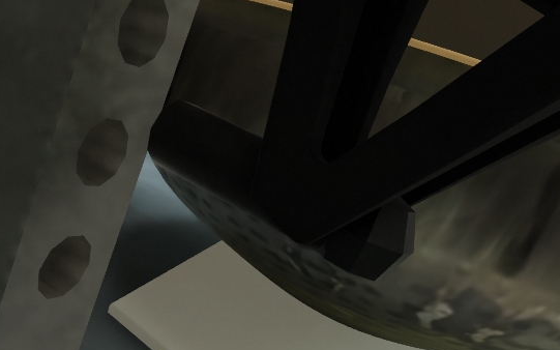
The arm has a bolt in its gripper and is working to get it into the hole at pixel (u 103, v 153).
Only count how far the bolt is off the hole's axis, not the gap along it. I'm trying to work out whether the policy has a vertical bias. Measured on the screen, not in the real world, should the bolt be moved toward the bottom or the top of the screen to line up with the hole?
Bottom
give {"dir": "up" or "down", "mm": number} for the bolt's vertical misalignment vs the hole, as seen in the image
{"dir": "up", "mm": 11}
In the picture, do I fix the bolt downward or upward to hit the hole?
Fix it downward in the picture.
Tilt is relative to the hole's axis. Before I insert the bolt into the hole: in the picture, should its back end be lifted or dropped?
Lifted
